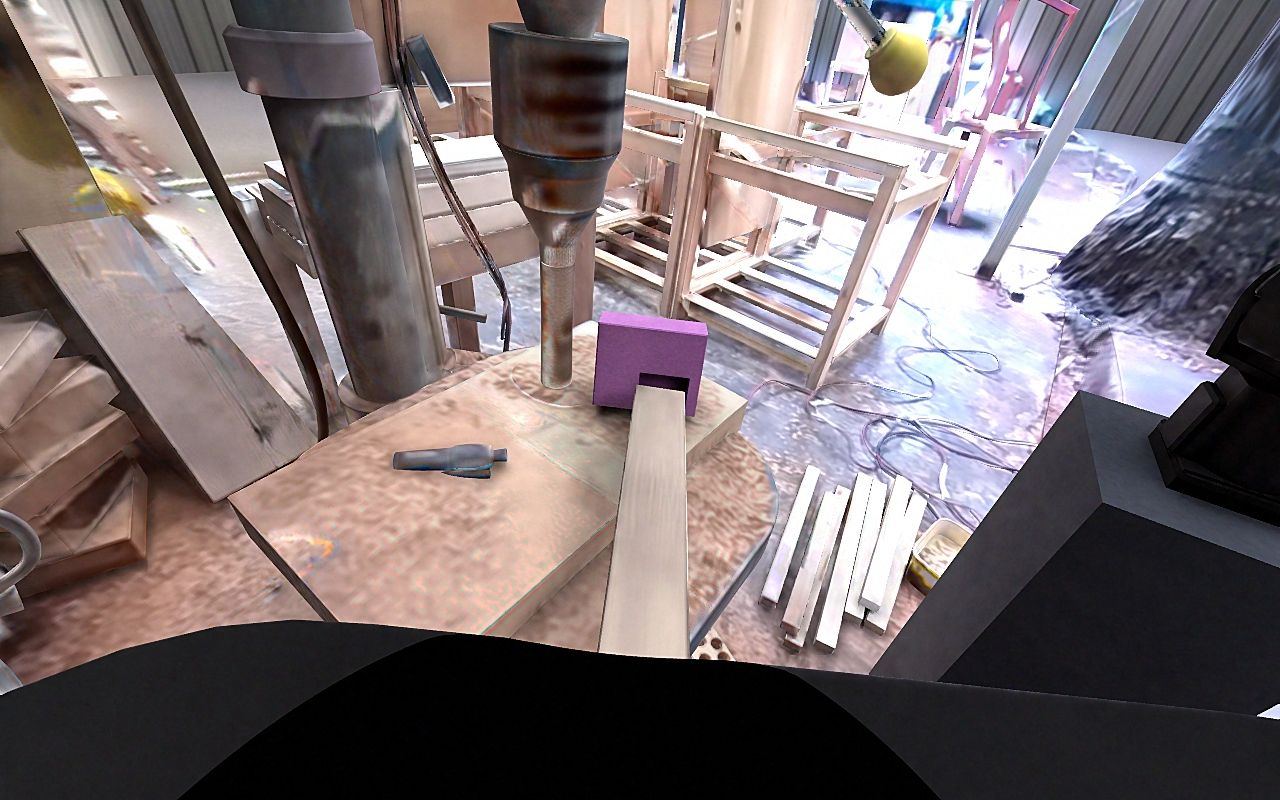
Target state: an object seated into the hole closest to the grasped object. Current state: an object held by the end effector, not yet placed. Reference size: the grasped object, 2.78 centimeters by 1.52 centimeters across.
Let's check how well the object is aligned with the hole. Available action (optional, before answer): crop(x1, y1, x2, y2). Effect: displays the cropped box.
crop(570, 290, 770, 490)
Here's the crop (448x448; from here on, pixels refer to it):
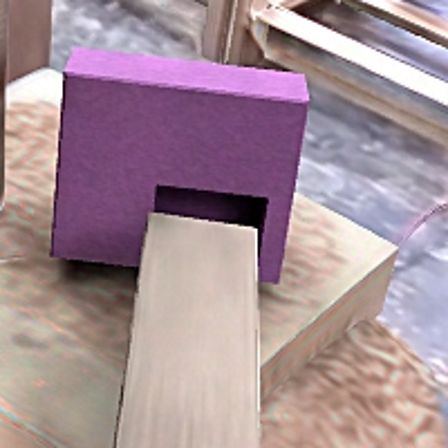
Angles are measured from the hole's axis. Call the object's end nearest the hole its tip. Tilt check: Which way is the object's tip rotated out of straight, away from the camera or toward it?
The tip is rotated 6° toward the camera.
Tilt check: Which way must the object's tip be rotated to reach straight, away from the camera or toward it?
The tip must be rotated 6° away from the camera.
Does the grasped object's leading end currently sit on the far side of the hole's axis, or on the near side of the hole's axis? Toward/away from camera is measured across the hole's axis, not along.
near side
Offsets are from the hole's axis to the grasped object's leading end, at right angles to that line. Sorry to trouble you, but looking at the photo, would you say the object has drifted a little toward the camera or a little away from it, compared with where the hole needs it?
toward
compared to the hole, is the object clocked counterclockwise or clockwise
clockwise
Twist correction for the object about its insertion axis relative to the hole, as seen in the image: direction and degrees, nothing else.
counterclockwise 2°
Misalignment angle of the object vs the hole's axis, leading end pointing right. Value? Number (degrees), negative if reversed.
0
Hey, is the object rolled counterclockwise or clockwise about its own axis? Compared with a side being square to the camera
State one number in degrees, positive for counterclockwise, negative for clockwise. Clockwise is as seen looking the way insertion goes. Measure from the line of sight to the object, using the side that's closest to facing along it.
-6
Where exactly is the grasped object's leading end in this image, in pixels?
(197, 244)
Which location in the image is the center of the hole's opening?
(208, 221)
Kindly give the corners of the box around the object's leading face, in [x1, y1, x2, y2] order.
[139, 210, 257, 277]
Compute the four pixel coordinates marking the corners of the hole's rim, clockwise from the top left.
(155, 184), (268, 197), (259, 257), (148, 244)
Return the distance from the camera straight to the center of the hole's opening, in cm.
32.0 cm
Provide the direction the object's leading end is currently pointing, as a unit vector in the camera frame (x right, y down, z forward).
[0.06, -0.51, 0.86]
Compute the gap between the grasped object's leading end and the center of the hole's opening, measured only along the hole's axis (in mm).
21.3
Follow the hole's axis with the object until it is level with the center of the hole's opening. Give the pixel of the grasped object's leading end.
(199, 211)
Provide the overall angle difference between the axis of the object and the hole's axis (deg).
6
